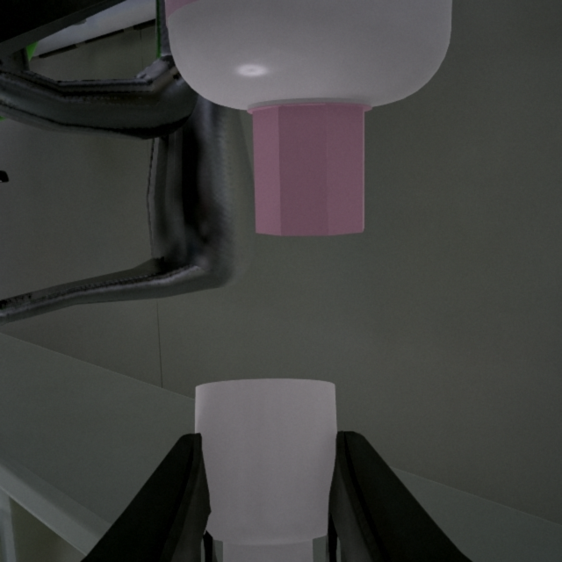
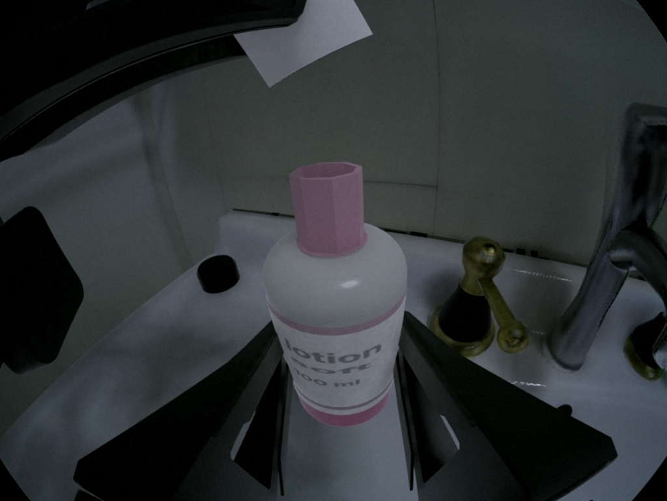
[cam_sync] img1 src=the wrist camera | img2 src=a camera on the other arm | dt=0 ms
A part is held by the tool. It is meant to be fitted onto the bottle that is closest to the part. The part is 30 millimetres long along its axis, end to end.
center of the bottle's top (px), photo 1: (311, 230)
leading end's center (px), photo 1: (265, 387)
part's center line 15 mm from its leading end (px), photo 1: (266, 479)
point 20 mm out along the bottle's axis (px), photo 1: (313, 347)
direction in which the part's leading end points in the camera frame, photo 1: [-0.02, -0.96, 0.28]
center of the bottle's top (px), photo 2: (325, 169)
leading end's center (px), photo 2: (319, 58)
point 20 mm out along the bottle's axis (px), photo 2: (318, 90)
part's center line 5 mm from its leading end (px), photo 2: (307, 39)
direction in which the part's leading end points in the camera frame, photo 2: [0.47, 0.66, 0.58]
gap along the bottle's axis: 26 mm
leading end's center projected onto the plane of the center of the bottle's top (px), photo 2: (330, 178)
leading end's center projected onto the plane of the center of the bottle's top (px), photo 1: (260, 233)

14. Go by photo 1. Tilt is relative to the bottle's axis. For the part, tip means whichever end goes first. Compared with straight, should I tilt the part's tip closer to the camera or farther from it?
Closer to the camera.

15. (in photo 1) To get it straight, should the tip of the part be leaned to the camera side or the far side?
Lean it 26° to the camera side.

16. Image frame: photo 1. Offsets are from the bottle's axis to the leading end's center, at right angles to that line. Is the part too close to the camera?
Yes.

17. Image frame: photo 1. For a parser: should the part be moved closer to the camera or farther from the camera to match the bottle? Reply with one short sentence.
It should be moved farther from the camera.

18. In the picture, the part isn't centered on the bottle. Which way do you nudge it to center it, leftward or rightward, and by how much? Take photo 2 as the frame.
Leftward, 1 mm

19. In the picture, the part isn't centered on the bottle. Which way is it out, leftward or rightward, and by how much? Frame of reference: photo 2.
Rightward, 1 mm
